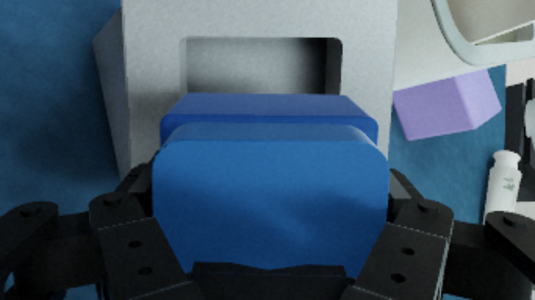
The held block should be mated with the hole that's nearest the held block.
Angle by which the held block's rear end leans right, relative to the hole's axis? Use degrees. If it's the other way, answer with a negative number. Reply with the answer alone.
-3

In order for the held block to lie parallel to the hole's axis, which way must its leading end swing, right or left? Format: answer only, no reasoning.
Left

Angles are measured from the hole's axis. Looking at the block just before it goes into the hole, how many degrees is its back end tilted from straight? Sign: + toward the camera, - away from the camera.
+2°

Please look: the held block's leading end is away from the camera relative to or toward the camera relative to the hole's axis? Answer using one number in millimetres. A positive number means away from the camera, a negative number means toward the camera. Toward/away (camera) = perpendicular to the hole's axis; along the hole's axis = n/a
18
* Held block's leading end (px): (264, 174)
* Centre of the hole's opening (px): (260, 116)
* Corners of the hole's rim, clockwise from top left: (178, 36), (343, 37), (334, 190), (182, 191)

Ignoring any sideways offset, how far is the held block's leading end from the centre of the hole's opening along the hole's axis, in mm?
Unclear at this size: probably 6 to 24 mm. A closer look would help.
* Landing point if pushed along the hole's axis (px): (261, 158)
